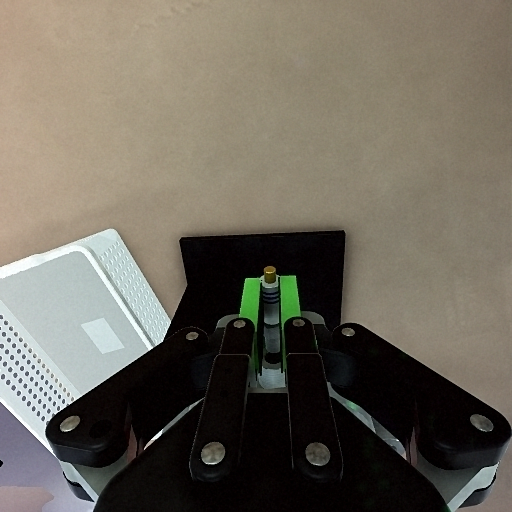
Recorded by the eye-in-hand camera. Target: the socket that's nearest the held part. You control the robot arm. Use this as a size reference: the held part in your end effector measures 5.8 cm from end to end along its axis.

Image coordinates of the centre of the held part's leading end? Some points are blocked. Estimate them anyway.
(274, 347)
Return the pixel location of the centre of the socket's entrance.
(273, 357)
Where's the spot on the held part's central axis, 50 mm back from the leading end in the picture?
(270, 281)
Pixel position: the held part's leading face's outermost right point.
(282, 346)
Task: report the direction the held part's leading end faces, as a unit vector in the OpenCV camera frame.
[0.07, 0.83, 0.55]
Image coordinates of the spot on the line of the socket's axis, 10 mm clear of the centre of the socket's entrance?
(272, 343)
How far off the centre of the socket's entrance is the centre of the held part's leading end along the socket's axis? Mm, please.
4 mm
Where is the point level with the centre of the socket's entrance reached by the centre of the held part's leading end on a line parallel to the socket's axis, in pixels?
(274, 351)
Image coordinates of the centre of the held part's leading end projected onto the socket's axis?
(273, 352)
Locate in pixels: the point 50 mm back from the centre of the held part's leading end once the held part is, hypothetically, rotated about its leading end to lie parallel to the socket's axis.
(270, 274)
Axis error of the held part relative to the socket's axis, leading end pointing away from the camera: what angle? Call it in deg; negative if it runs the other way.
8
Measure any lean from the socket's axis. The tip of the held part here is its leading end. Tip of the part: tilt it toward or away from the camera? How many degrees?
Toward, 8°
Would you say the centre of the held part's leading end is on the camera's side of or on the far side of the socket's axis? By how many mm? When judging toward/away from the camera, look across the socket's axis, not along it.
Far side, 5 mm
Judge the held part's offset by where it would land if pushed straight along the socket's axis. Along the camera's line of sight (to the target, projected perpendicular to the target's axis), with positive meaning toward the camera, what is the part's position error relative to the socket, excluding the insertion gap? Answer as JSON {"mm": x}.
{"mm": -5}
